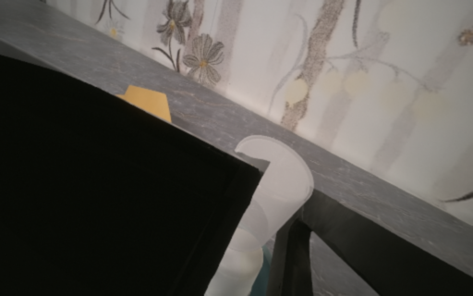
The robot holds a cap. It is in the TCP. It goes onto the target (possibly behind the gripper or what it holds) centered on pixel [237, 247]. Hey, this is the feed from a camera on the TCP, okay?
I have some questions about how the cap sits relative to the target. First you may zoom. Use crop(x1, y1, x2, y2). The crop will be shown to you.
crop(140, 86, 350, 296)
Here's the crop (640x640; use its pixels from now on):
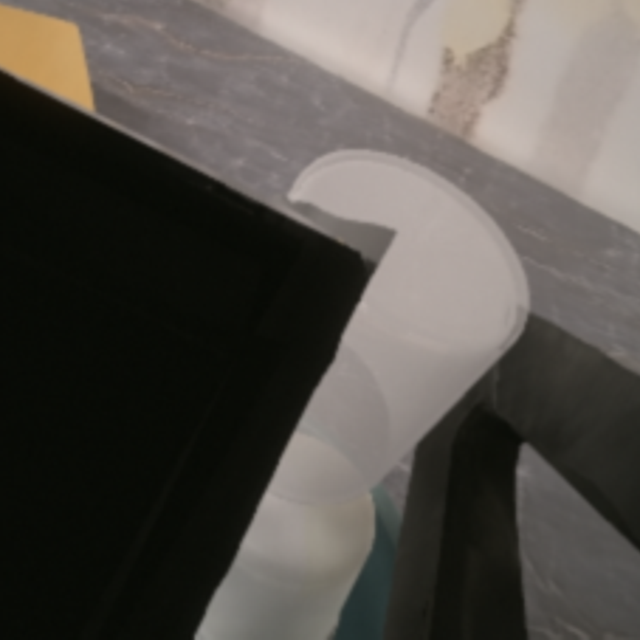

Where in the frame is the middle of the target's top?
(296,490)

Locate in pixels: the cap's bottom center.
(296,398)

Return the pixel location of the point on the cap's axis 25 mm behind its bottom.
(404,256)

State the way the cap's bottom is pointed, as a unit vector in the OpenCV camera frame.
[-0.41, 0.69, 0.59]

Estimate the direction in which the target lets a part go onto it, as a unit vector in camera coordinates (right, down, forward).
[-0.25, 0.82, 0.52]

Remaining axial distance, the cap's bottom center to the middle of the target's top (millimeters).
18 mm

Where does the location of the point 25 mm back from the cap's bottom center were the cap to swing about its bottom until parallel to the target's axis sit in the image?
(360,224)

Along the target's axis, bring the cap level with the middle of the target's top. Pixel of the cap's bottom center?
(261,494)

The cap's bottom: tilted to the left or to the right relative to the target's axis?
left

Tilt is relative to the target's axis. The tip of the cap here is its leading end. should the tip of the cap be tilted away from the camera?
no

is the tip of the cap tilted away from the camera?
yes
